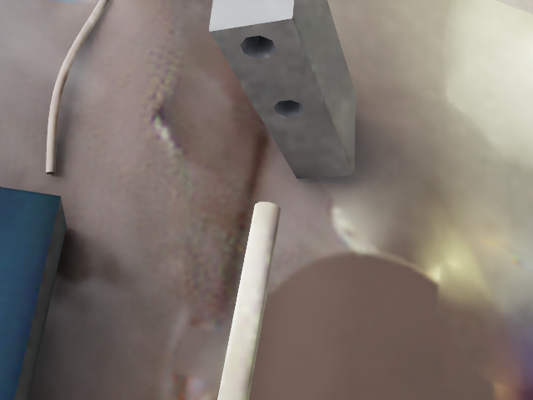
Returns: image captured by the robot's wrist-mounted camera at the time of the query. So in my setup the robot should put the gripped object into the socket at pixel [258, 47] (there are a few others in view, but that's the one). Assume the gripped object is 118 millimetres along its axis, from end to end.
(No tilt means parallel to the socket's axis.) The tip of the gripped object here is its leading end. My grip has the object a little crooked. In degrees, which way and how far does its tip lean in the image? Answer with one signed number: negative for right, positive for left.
-5°
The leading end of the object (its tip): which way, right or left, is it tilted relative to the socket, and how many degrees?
Right, 5°
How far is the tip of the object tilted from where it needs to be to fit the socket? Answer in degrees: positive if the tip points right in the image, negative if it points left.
+5°
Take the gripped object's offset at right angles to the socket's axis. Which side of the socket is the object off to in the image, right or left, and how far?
Right, 5 mm
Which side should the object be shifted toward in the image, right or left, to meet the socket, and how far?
Left, 5 mm
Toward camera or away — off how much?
8 mm away from the camera.
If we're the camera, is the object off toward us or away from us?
away from us
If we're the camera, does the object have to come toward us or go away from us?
toward us
